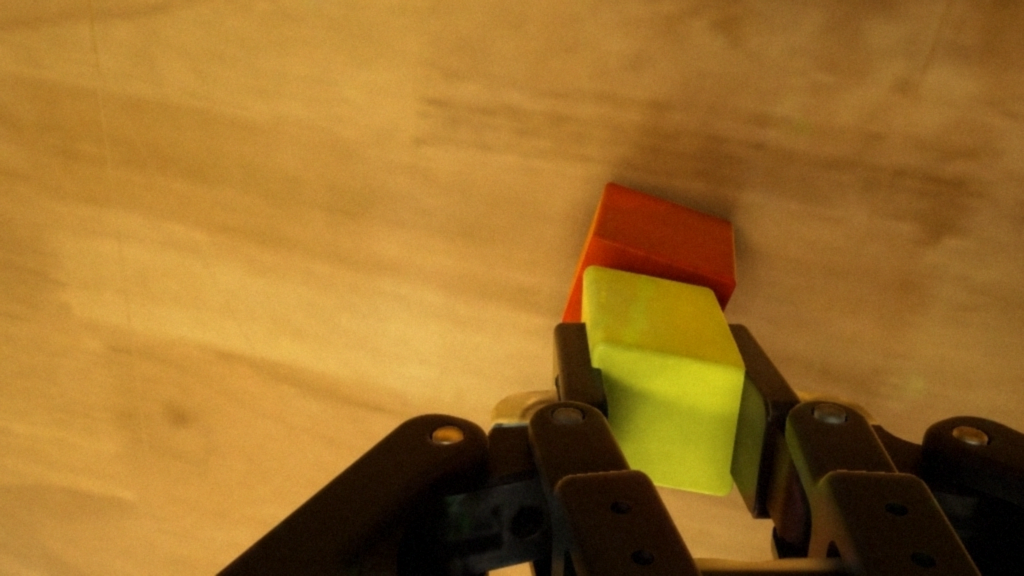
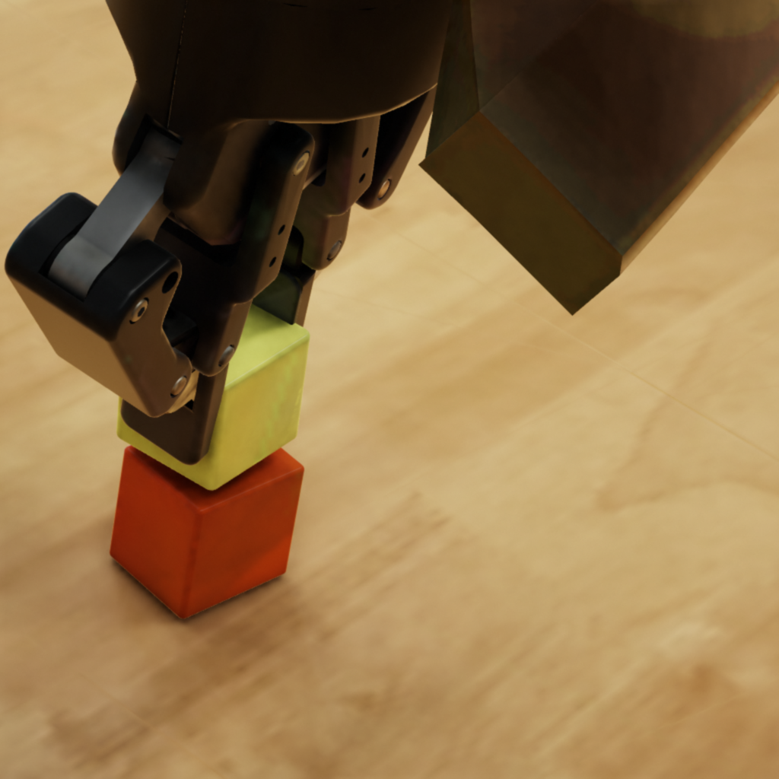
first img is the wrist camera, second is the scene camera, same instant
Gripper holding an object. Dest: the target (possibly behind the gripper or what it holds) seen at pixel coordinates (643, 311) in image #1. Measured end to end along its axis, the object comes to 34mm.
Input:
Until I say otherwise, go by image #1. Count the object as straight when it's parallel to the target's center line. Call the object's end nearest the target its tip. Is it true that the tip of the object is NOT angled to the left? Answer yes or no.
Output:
no

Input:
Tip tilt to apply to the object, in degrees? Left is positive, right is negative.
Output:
-10.1°

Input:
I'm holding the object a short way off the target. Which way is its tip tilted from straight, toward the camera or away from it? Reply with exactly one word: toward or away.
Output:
away

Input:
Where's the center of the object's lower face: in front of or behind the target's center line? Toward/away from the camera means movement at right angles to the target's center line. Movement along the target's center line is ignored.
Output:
Behind
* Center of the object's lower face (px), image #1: (644, 333)
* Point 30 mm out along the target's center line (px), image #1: (633, 388)
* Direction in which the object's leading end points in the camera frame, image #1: [0.02, -0.44, 0.90]
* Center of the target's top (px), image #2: (215, 456)
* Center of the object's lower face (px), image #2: (207, 435)
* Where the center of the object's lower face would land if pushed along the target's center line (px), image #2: (204, 452)
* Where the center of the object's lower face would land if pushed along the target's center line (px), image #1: (646, 322)

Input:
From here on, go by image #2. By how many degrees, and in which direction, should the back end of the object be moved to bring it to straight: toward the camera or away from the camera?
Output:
10.2°, away from the camera

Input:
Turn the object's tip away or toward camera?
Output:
toward
